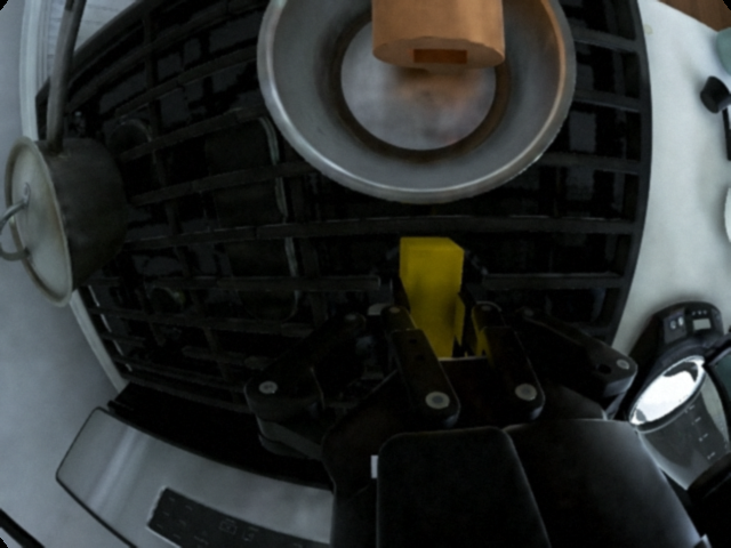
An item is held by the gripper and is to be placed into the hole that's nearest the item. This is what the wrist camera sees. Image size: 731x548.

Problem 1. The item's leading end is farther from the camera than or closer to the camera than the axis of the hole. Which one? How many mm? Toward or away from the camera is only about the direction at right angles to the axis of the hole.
Hard to tell from this view: somewhere between 23.0 mm closer and 12.0 mm closer. I'd look again from closer, or from another side.
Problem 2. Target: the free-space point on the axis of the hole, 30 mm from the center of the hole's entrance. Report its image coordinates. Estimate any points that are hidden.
(439, 110)
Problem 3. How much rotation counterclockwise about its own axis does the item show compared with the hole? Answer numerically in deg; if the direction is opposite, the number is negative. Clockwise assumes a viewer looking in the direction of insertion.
-18
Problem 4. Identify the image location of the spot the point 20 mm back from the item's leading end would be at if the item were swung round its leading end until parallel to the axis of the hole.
(427, 278)
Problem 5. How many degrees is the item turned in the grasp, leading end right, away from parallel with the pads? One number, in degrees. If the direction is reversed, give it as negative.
1
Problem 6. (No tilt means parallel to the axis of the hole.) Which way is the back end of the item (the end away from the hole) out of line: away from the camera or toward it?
Toward it
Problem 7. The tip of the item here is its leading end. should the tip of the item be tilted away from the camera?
no
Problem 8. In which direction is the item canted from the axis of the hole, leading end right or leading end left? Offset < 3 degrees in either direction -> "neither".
neither
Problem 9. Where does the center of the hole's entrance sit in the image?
(438, 56)
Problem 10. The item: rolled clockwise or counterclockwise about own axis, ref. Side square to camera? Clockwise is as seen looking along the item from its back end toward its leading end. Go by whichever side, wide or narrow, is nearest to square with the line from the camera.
clockwise
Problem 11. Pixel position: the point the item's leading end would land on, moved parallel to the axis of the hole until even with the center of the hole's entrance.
(435, 45)
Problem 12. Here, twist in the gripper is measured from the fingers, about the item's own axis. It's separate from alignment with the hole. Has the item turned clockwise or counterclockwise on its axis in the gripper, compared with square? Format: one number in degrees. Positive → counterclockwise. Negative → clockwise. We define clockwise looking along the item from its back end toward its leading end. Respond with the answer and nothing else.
-3
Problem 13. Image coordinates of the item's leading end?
(430, 242)
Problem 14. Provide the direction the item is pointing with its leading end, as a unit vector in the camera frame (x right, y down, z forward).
[-0.01, -0.94, -0.33]
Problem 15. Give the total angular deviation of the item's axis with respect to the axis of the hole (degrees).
6
